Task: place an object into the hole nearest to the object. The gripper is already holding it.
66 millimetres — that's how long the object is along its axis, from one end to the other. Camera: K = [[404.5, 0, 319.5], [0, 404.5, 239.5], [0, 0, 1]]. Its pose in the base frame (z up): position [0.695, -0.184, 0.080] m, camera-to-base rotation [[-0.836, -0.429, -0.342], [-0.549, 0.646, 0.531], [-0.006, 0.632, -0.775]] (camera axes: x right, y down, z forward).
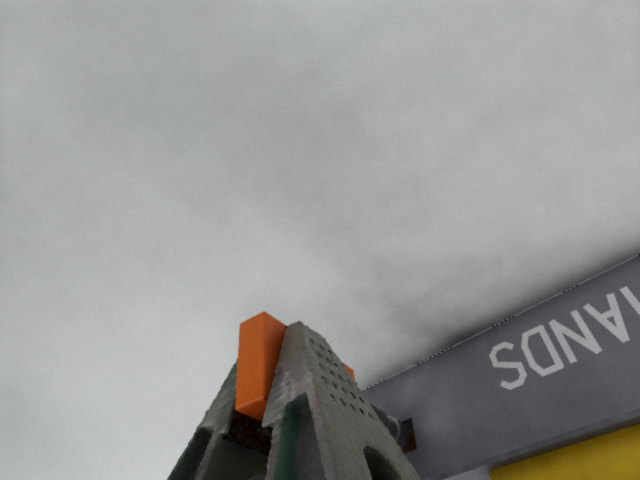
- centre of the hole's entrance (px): (401, 437)
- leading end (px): (397, 435)
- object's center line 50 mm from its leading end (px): (297, 381)
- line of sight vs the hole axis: 41 degrees
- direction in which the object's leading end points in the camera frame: [0.57, 0.54, 0.62]
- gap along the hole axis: 0.2 cm
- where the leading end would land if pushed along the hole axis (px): (402, 438)

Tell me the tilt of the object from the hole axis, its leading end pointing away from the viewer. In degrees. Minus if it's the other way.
+13

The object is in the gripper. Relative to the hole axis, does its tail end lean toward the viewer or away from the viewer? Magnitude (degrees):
toward, 13 degrees

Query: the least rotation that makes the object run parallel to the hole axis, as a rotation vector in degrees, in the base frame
[2, 9, 10]

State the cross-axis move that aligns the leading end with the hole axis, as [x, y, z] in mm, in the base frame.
[0.0, 0.3, -0.3]

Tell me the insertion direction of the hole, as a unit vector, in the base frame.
[-0.98, 0.21, 0.01]

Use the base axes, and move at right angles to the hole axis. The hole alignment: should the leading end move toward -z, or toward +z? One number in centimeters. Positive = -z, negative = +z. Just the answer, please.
0.0
